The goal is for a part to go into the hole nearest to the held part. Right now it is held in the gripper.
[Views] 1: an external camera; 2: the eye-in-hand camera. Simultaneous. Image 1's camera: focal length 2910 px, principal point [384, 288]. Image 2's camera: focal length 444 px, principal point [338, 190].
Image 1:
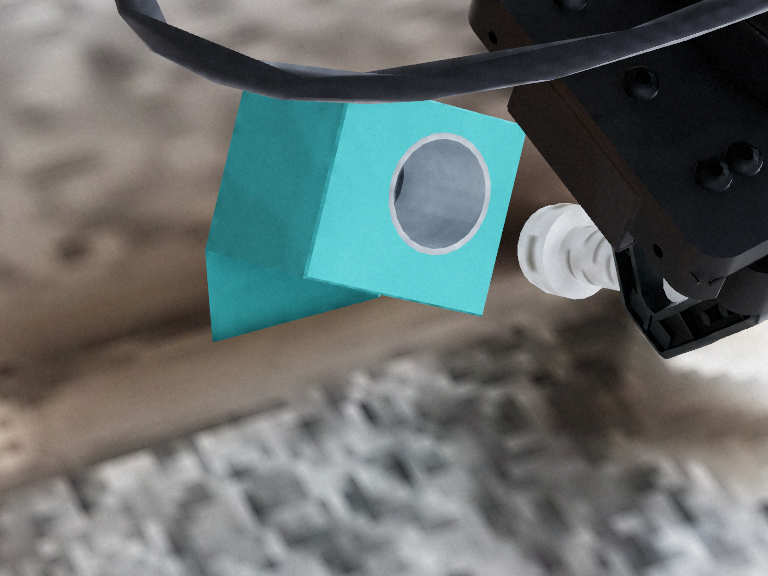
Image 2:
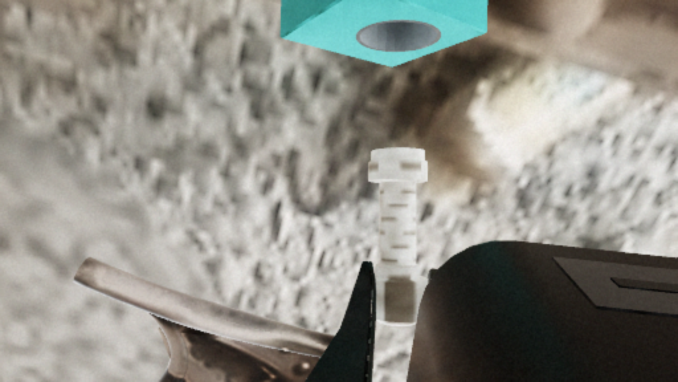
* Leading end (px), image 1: [550, 246]
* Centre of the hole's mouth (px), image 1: [440, 194]
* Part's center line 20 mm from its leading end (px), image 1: [611, 259]
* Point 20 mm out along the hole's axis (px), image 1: [495, 206]
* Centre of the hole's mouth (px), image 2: [397, 37]
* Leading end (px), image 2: [397, 149]
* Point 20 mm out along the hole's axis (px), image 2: [396, 102]
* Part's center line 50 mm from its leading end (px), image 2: [397, 308]
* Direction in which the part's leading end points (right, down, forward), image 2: [0.01, -1.00, 0.05]
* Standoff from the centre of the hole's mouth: 33.3 mm
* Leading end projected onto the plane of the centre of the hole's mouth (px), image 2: [399, 46]
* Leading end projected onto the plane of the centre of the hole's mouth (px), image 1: [456, 224]
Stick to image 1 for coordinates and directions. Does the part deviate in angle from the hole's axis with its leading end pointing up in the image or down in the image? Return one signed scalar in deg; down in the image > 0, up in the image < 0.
1
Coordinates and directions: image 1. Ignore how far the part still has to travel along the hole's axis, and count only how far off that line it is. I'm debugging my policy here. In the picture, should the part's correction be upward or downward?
Upward
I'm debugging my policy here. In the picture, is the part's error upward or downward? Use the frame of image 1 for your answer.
Downward
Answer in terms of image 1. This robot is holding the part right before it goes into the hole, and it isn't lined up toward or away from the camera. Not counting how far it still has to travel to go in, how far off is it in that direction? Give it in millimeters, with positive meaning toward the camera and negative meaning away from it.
-5.7 mm
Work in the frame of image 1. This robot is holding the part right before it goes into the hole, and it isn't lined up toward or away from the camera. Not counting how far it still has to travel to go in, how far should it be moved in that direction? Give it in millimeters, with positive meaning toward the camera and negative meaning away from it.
+5.7 mm
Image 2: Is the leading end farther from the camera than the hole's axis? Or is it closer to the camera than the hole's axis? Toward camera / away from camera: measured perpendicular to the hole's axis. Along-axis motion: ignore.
Farther
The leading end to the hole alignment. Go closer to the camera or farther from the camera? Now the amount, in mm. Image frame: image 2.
Closer, 7.9 mm
